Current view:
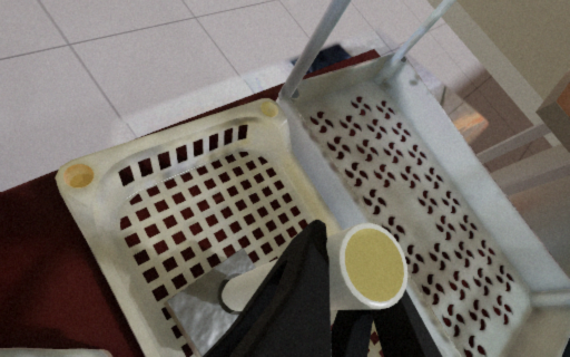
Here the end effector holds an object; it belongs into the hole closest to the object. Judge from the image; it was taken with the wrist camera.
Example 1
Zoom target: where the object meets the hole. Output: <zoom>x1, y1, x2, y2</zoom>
<zoom>160, 237, 280, 357</zoom>
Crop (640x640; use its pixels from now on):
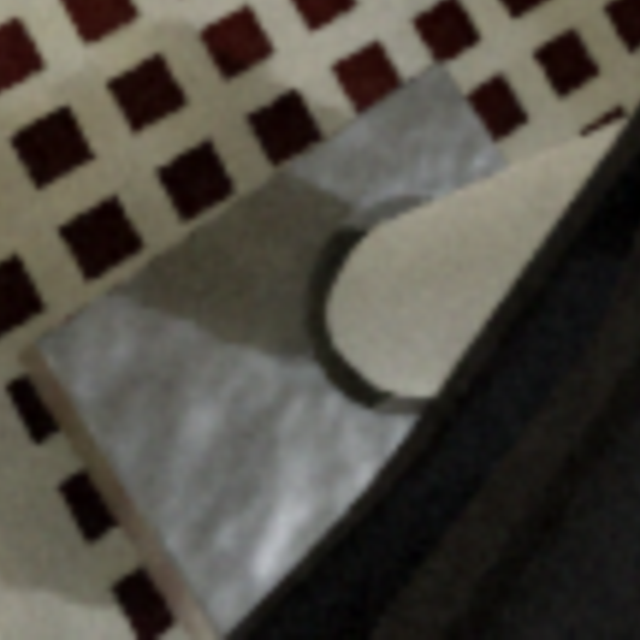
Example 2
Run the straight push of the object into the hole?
Not yet. Shift the object 3.1 mm right. Then push it straight in.
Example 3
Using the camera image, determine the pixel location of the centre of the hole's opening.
[409, 303]
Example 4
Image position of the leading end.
[389, 309]
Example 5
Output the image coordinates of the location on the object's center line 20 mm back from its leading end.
[432, 299]
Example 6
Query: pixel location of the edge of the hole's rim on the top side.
[415, 195]
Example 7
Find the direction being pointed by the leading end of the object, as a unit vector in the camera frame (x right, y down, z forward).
[-0.38, 0.38, 0.84]
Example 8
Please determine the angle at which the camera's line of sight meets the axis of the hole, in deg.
14
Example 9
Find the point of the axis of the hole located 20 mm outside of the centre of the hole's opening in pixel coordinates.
[452, 292]
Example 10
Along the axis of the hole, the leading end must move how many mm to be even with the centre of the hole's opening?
Hard to tell from nearly end-on: probably 0 to 7 mm. A look from the side would settle it.
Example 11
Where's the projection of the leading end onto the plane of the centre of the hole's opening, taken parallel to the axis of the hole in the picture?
[383, 311]
